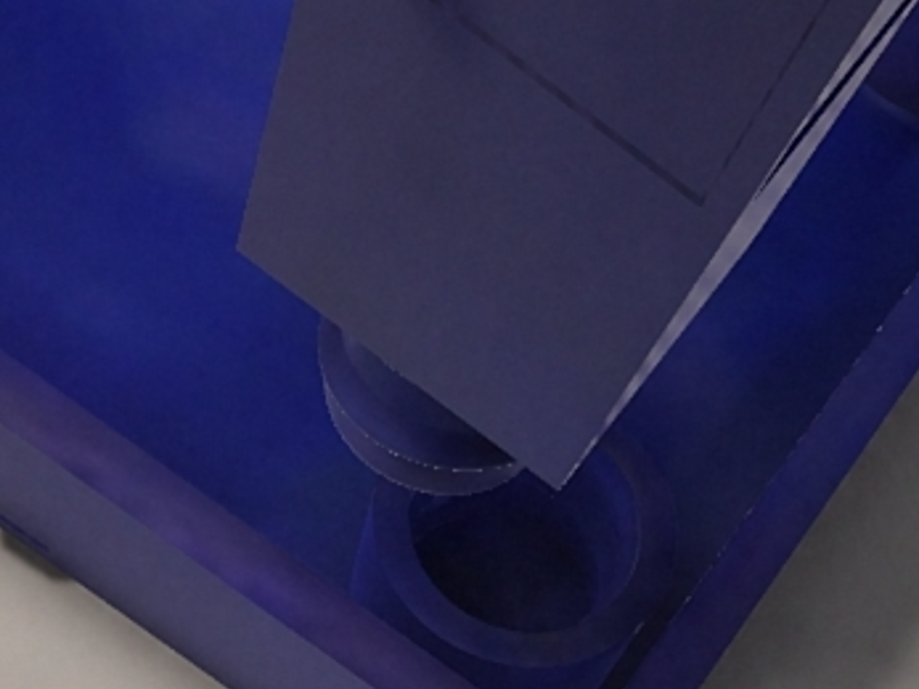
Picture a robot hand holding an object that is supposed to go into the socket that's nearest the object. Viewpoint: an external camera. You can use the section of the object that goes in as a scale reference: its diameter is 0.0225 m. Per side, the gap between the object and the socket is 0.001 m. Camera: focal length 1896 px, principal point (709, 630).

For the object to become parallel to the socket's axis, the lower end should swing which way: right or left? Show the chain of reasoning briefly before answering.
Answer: Lower end at (437, 395)
50 mm back along its center line: (599, 55)
If it were straight, that would be at (539, 58)
The difference has a component of 54.0 px right
At about 15.19 px/mm, that's 54.0 / 15.19 = 3.6 mm
Its tail end leans asin(3.6 / 50) = 4° that way, so its lower end points left
Final answer: Right
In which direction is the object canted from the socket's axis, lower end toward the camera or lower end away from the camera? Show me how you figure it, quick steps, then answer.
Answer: Lower end at (437, 395)
50 mm back along its center line: (599, 55)
If it were straight, that would be at (539, 58)
The difference has a component of 27.8 px away from the camera
At about 12.12 px/mm, that's 27.8 / 12.12 = 2.3 mm
Its tail end leans asin(2.3 / 50) = 3° that way, so its lower end points toward the camera
Final answer: Toward
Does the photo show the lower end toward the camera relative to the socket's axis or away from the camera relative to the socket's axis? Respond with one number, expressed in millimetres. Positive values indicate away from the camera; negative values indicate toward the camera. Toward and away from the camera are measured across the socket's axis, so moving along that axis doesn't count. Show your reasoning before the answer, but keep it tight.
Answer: Lower end at (437, 395), socket at (526, 521)
Gap along the axis ≈ 29.3 mm
Pushed straight in, it lands at (399, 521)
Its miss has a component of 45.0 px toward the camera
Scale that way ≈ 8.65 px/mm
Offset = 45.0 / 8.65 = 5.2 mm
Final answer: -5.2
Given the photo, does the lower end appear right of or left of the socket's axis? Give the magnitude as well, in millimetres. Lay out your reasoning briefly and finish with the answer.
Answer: Lower end at (437, 395), socket at (526, 521)
Gap along the axis ≈ 29.3 mm
Pushed straight in, it lands at (399, 521)
Its miss has a component of 119.3 px left
Scale that way ≈ 9.59 px/mm
Offset = 119.3 / 9.59 = 12.4 mm
Final answer: Left, 12.4 mm
